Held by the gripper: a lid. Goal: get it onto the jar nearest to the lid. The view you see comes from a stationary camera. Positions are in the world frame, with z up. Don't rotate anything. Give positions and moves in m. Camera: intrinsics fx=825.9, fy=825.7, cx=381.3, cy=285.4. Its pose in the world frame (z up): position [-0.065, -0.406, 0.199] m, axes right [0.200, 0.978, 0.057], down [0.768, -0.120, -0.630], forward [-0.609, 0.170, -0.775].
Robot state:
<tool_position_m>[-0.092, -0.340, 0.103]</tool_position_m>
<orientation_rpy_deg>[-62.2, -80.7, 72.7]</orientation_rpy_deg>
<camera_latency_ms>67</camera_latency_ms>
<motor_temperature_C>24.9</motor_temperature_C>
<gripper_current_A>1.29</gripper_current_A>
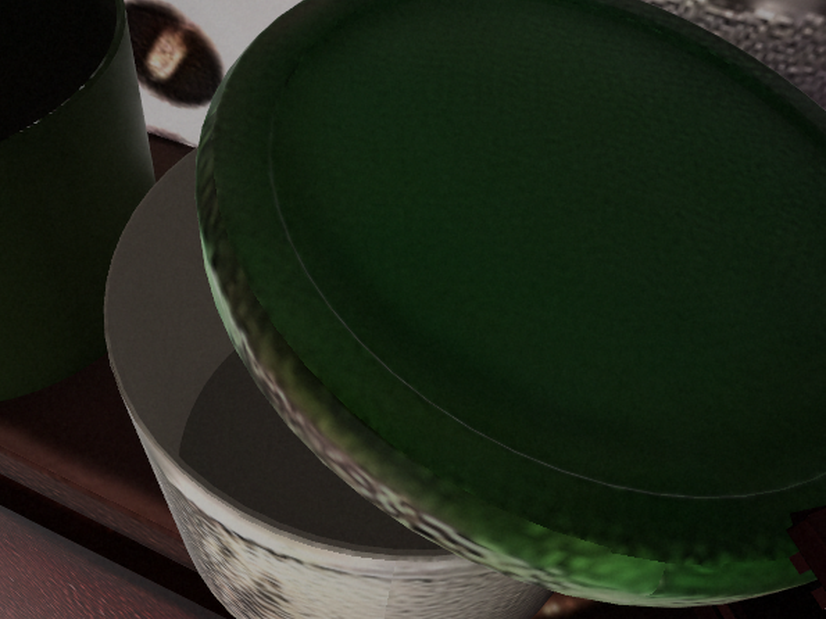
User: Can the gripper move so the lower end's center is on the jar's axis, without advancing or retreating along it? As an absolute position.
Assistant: [-0.107, -0.363, 0.103]
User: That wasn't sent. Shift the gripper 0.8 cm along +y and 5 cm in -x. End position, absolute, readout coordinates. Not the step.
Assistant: [-0.142, -0.332, 0.103]
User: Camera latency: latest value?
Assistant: 67 ms
